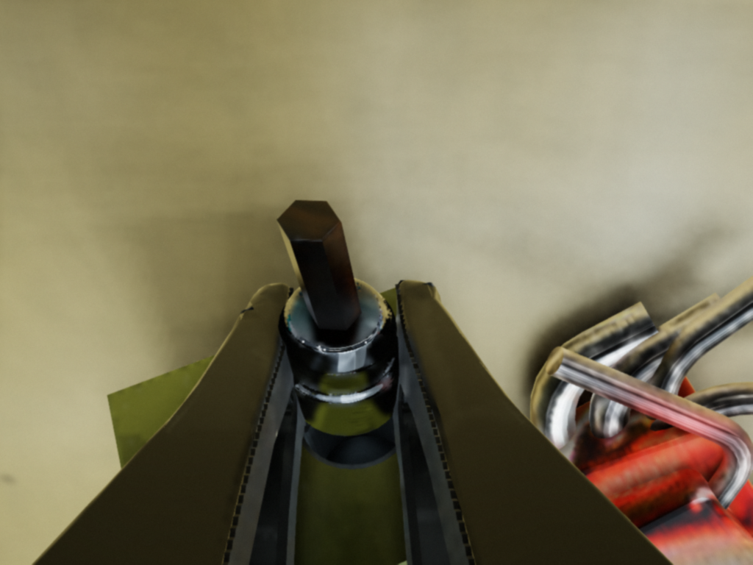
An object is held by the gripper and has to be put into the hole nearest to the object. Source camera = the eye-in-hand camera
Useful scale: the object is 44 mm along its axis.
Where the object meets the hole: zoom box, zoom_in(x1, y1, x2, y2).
zoom_in(150, 105, 610, 565)
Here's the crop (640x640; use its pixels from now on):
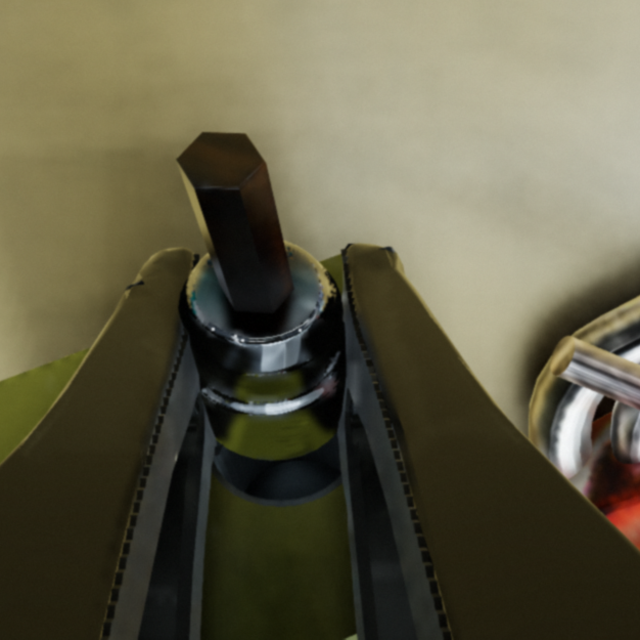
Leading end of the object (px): (271, 395)
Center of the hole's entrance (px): (280, 433)
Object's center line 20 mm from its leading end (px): (255, 311)
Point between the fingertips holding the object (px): (271, 293)
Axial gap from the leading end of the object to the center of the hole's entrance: 10 mm
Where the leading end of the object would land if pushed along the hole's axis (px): (282, 433)
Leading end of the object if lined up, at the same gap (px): (269, 395)
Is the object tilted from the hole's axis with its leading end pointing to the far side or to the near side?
Far side
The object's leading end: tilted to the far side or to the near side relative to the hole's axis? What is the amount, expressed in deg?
4° to the far side
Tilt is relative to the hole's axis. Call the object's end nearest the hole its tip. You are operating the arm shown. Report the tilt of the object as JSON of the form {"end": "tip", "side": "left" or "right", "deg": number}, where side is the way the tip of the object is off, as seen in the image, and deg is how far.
{"end": "tip", "side": "left", "deg": 2}
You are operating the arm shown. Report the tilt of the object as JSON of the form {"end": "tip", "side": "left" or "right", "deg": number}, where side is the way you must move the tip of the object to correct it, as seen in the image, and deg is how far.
{"end": "tip", "side": "right", "deg": 2}
